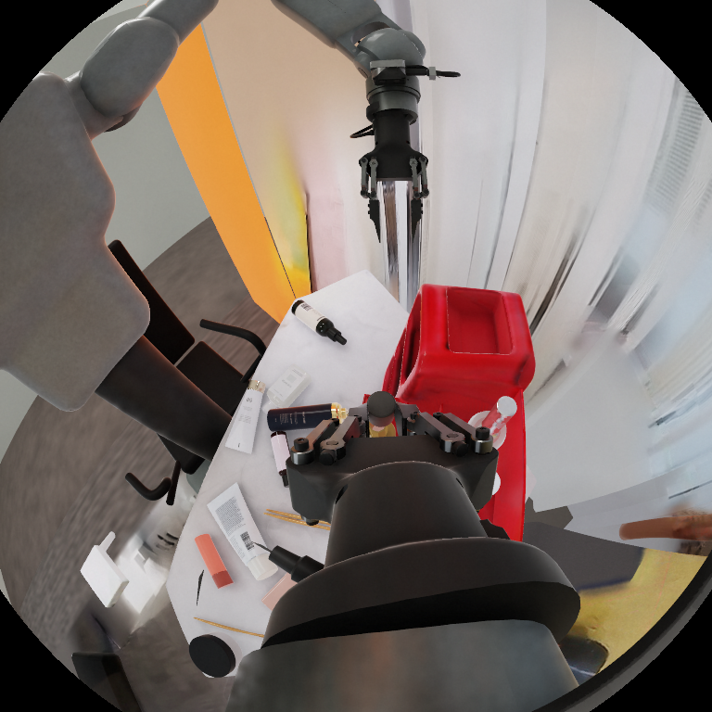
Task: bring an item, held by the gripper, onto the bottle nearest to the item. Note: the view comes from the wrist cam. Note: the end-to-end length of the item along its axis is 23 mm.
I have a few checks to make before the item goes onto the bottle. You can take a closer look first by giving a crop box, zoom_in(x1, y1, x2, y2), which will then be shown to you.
zoom_in(340, 360, 440, 460)
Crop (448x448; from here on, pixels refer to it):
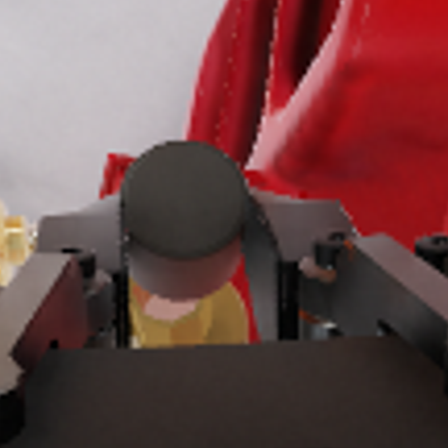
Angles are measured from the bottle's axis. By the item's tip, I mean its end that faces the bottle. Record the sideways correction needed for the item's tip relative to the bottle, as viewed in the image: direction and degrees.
Right, 4°
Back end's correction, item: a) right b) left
b
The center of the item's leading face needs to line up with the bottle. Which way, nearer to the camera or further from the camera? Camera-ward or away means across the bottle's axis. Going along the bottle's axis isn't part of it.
further
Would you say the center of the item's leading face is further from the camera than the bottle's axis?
no
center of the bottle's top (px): (167, 289)
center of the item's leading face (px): (181, 246)
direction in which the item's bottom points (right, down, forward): [0.05, 0.53, 0.84]
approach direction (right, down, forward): [0.12, 0.55, 0.83]
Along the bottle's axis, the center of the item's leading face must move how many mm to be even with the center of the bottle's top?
Hard to tell from this far: probably 11 to 40 mm. A closer look would help.
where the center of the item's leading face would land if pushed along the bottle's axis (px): (189, 310)
